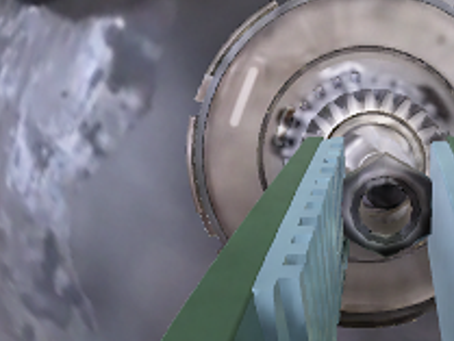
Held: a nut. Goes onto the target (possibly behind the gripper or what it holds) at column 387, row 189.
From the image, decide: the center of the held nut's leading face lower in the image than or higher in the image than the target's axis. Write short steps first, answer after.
Leading end at (385, 200), target at (387, 189)
Gap along the axis ≈ 1.4 mm
Pushed straight on, it lands at (385, 199)
Its miss has a component of 9.8 px toward the bottom of the picture
Scale that way ≈ 4.9 px/mm
Offset = 9.8 / 4.9 = 2.0 mm
So: Lower

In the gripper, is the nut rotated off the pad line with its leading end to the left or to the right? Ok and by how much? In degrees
0 degrees
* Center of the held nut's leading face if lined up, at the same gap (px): (388, 190)
